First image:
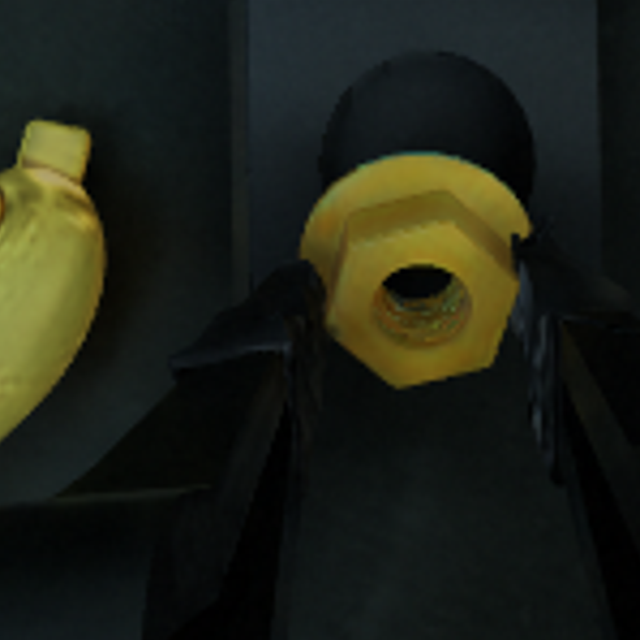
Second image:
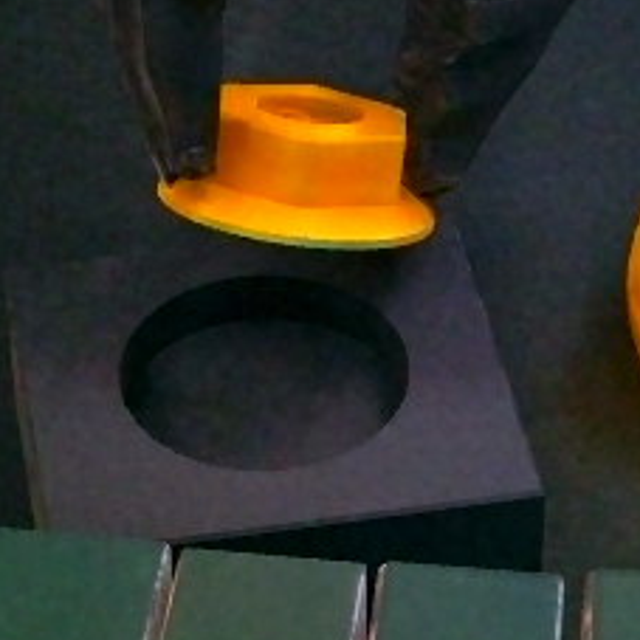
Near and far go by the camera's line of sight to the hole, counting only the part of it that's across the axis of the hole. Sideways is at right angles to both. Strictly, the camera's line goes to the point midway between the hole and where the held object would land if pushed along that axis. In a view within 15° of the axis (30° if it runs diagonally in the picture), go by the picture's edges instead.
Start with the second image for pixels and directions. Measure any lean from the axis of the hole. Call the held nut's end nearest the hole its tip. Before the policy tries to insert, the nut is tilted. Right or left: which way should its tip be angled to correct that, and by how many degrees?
Right, 8 degrees
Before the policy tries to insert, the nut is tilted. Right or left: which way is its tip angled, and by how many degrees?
Left, 8 degrees
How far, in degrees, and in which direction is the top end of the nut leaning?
8° to the right
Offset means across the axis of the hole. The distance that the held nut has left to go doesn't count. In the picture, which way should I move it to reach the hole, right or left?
left
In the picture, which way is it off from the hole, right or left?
right
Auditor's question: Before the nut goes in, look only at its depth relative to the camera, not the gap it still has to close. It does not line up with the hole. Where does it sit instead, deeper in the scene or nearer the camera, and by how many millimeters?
Deeper in the scene, 13.3 mm
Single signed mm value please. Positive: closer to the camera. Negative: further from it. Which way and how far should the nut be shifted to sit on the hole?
13.3
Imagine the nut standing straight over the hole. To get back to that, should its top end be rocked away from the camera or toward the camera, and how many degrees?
Toward the camera, 24 degrees.
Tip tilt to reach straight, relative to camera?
24° away from the camera.
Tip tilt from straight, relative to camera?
24° toward the camera.
